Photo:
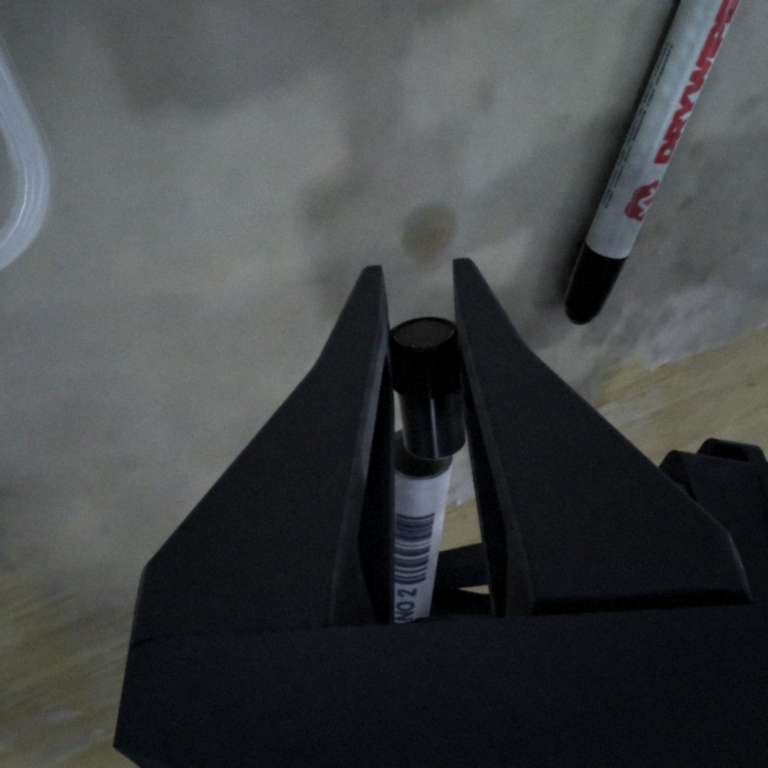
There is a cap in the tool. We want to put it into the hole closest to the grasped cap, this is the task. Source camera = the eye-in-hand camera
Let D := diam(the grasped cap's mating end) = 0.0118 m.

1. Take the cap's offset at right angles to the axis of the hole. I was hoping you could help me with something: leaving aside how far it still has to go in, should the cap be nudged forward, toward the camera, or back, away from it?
back
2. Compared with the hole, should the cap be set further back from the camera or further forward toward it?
Further back
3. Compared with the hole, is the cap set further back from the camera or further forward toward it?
Further forward
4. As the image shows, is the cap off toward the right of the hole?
Yes
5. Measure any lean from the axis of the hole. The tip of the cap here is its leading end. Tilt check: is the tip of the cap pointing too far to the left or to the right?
right
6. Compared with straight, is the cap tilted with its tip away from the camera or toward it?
It's tilted with its tip toward the camera.
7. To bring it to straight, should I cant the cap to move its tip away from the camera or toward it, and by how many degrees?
Tip away from the camera, 11°
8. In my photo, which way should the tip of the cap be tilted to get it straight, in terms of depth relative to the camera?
Away from the camera
